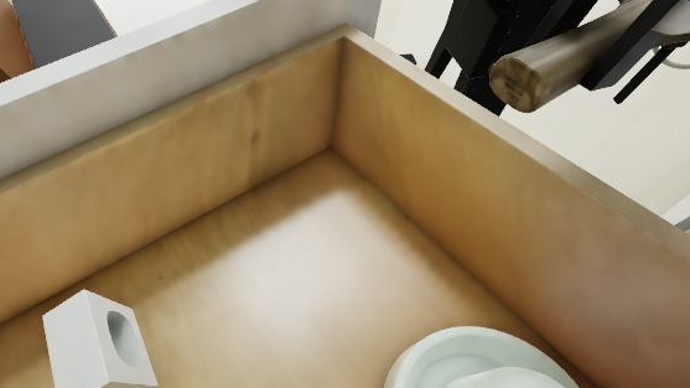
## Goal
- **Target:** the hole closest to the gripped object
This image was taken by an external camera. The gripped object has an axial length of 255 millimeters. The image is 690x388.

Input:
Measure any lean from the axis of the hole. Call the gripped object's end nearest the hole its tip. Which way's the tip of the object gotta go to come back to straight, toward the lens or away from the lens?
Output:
Away

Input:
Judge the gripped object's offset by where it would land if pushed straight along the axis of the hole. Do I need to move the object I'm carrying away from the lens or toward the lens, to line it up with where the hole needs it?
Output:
I need to move it toward the lens.

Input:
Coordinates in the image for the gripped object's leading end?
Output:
[512, 86]

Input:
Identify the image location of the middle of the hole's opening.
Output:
[124, 338]

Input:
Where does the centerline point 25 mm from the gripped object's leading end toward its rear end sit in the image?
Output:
[557, 65]

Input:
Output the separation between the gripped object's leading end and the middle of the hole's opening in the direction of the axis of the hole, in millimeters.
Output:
234.1

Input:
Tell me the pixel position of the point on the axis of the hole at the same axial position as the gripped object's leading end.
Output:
[518, 87]

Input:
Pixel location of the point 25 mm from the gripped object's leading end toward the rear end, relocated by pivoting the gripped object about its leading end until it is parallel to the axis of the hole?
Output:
[556, 58]

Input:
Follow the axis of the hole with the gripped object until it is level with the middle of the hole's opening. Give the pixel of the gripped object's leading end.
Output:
[124, 333]

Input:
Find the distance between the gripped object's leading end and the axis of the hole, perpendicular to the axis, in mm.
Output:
3.1
